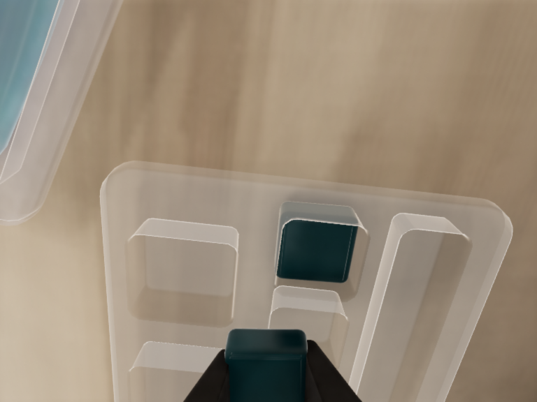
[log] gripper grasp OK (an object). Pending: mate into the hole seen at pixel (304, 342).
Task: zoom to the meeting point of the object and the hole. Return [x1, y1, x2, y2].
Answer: [140, 152, 390, 402]
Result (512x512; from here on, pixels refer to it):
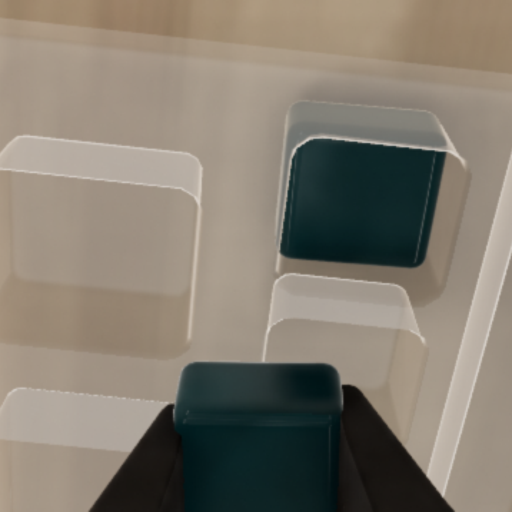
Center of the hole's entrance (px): [337, 391]
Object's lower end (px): [261, 415]
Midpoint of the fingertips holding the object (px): [260, 430]
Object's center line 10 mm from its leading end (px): [258, 477]
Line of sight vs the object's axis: 45°
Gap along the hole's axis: 7.1 mm
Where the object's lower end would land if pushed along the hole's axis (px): [262, 377]
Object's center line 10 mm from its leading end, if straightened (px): [259, 478]
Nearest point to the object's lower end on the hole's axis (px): [340, 430]

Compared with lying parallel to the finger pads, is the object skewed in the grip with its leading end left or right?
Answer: Right

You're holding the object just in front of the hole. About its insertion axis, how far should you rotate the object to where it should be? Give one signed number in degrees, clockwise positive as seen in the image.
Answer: +7°

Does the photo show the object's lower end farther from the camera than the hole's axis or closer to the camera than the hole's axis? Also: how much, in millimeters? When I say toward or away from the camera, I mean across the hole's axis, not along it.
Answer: Closer, 2.7 mm

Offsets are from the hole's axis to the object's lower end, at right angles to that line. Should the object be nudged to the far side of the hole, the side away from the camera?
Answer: Yes

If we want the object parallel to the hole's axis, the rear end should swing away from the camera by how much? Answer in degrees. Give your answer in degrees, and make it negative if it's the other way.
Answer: 1

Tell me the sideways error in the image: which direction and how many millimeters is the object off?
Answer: Left, 10.5 mm

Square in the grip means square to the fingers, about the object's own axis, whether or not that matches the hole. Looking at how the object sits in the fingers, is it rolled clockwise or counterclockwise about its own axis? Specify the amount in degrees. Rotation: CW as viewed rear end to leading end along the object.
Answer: Counterclockwise, 1°

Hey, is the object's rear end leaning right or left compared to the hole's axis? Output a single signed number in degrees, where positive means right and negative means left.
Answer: 0
